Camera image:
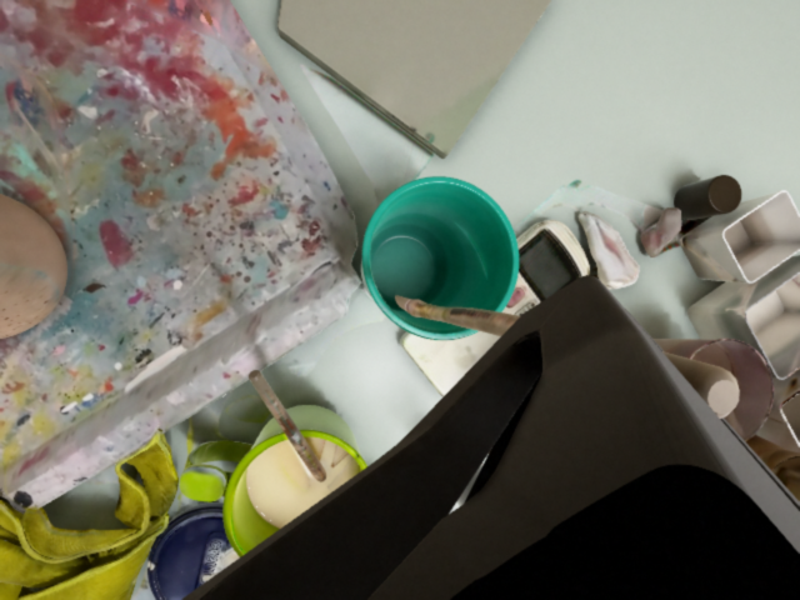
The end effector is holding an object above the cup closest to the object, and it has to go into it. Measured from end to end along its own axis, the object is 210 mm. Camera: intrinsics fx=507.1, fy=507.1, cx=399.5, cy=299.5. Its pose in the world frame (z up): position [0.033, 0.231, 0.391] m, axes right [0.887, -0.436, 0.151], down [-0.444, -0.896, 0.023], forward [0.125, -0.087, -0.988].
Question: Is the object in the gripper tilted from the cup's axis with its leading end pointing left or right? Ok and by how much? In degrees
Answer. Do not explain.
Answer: 0.1° right

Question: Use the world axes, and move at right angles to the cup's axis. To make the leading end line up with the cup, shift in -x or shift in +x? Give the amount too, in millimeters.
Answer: 33 mm +x

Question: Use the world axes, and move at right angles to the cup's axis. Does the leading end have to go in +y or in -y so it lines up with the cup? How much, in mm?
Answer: 8 mm +y

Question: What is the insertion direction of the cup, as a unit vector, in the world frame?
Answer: [0.00, 0.00, -1.00]

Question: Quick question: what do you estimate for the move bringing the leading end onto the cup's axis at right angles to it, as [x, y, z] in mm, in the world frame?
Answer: [33.0, 7.7, 0.0]

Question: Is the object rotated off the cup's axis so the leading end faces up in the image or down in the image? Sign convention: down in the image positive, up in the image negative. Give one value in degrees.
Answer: -1.0

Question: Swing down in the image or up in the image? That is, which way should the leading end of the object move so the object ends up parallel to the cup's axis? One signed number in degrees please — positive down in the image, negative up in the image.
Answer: +1.0

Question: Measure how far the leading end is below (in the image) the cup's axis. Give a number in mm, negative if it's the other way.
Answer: +22
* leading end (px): (397, 300)
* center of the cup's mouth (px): (442, 259)
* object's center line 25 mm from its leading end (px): (405, 302)
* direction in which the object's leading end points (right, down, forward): [-0.15, -0.04, 0.99]
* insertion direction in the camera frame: [-0.15, -0.02, 0.99]

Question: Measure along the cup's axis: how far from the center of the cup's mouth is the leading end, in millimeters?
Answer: Unclear when looking along the axis: roughly 0 to 22 mm. A side view would help.
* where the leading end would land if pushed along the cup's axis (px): (393, 299)
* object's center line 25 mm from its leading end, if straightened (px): (405, 301)
